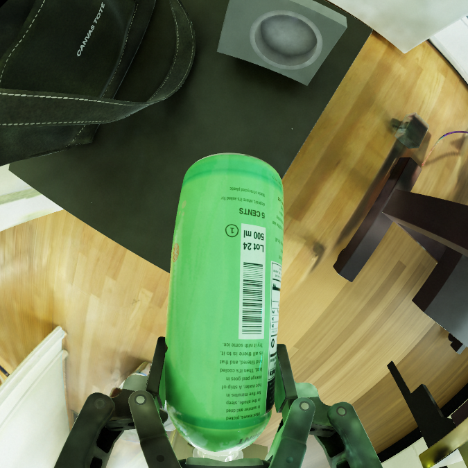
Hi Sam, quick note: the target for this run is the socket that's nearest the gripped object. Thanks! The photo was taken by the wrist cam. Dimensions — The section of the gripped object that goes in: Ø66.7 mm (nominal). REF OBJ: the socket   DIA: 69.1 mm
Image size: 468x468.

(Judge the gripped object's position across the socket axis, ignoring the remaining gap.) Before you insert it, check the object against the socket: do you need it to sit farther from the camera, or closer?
Closer
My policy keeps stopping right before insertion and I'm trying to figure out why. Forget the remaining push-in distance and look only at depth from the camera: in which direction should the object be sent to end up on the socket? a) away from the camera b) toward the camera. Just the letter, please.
b
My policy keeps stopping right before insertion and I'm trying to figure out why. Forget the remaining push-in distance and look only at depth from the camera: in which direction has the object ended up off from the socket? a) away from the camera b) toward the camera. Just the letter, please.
a
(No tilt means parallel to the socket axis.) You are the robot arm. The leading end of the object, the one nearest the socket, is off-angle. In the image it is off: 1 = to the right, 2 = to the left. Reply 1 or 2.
2
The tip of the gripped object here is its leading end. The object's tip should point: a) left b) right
b
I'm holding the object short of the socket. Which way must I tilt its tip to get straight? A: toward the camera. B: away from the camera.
A
